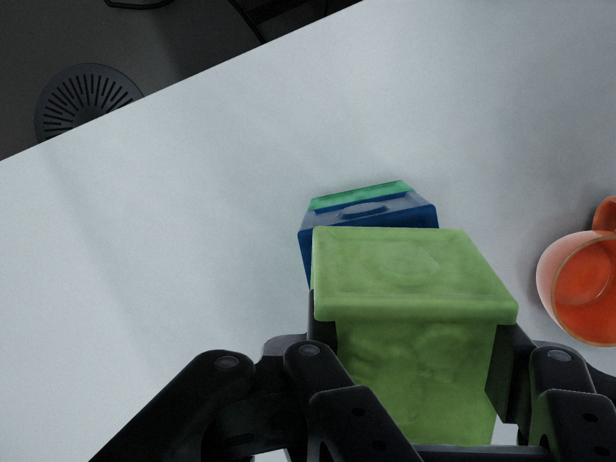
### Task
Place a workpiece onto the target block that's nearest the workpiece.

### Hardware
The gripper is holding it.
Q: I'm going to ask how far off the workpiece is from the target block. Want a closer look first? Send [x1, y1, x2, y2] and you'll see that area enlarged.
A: [200, 90, 520, 410]
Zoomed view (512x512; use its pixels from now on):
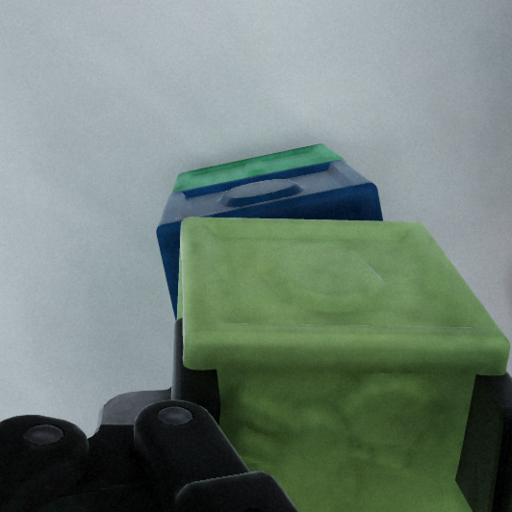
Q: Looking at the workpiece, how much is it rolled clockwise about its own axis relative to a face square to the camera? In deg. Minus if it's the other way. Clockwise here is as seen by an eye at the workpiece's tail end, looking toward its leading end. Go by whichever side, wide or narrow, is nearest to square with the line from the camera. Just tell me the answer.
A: 18.2
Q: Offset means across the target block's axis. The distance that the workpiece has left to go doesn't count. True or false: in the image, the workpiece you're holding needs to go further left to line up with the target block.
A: True
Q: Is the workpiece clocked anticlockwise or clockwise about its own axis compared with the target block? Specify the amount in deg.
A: Clockwise, 13.9 degrees
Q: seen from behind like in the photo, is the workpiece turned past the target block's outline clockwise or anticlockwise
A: clockwise
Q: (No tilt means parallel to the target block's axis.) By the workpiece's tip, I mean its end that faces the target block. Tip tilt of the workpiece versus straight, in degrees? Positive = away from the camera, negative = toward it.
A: -12.1°
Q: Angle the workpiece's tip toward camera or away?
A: away
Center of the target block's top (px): (285, 313)
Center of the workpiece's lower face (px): (292, 324)
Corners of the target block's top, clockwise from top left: (154, 226), (377, 182), (414, 398), (199, 436)
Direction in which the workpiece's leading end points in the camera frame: [-0.01, -0.38, 0.92]
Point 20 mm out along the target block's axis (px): (292, 339)
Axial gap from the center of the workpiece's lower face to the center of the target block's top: 8.6 mm
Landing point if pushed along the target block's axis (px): (289, 313)
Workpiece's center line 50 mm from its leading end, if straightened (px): (316, 409)
